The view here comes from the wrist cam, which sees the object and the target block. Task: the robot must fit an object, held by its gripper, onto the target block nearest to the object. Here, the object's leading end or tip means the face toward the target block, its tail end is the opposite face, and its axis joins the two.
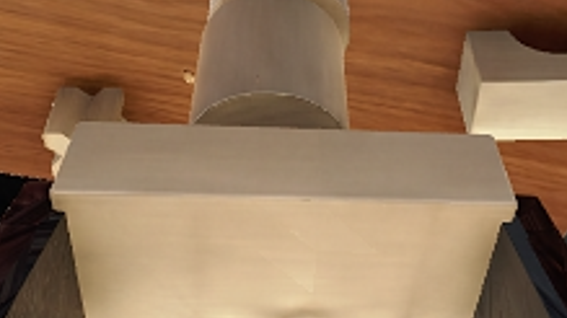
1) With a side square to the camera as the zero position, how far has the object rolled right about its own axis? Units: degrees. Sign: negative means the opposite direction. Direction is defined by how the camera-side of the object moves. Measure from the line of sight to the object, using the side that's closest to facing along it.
1.8
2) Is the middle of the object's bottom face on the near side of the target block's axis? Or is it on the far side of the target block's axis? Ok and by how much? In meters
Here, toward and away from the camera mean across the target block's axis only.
near side, 0.004 m
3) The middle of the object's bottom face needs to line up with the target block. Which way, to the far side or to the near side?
far side
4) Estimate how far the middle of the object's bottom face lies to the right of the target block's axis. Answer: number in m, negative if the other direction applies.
0.003
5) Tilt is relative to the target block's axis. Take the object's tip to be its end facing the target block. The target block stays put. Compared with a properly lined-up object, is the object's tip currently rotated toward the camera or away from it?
The tip is rotated 6.4° away from the camera.
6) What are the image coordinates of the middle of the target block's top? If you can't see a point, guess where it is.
(269, 154)
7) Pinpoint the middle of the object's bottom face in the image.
(285, 197)
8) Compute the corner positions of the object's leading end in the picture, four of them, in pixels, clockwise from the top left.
(76, 118), (494, 132), (458, 262), (99, 255)
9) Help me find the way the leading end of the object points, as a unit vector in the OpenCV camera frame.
[-0.03, -0.60, 0.80]
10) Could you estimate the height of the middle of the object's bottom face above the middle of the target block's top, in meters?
0.013 m
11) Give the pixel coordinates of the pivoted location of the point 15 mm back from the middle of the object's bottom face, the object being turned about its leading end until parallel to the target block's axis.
(284, 279)
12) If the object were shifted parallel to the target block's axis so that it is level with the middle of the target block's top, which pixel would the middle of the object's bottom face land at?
(286, 136)
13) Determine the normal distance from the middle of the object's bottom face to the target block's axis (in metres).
0.005 m
